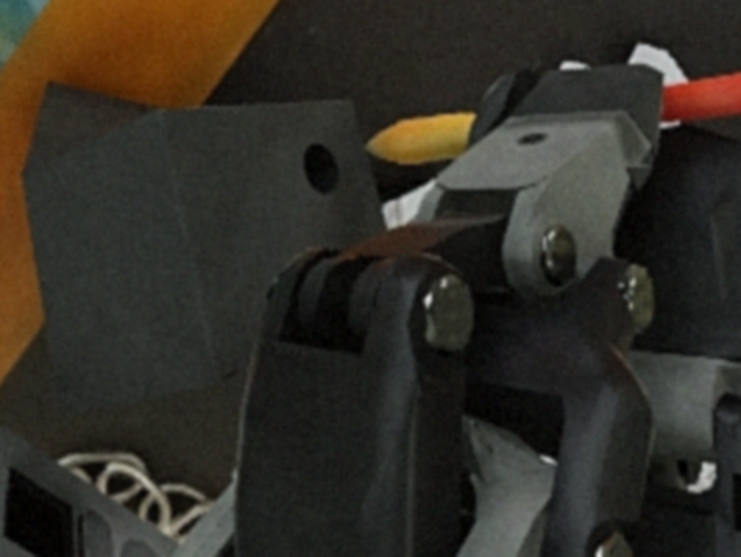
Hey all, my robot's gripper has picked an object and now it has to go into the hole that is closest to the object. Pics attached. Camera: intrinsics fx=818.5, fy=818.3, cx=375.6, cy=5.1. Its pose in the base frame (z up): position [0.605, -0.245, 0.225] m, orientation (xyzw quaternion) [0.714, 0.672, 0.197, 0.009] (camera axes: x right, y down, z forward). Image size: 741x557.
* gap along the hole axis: 6 mm
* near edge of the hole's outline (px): (305, 175)
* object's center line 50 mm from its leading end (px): (572, 118)
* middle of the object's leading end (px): (365, 148)
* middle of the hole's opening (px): (321, 168)

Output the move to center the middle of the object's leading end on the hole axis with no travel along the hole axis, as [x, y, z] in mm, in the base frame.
[-1.3, -7.1, 6.9]

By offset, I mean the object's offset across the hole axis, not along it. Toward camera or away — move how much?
10 mm toward the camera.

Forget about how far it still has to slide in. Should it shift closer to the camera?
Yes
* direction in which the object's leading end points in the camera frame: [-0.79, 0.21, 0.57]
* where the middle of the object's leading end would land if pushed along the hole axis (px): (345, 155)

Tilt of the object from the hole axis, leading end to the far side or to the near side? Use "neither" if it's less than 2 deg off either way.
far side

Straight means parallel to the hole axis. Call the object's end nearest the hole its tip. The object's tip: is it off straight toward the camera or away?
Away, by 2.8°.

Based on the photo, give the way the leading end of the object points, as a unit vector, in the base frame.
[0.36, -0.64, -0.68]

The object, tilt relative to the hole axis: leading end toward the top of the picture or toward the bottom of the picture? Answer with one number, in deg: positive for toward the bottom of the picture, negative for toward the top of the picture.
-9.9

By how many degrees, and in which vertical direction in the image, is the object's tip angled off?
9.9° up
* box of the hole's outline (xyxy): [303, 143, 338, 194]
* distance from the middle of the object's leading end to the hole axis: 10 mm
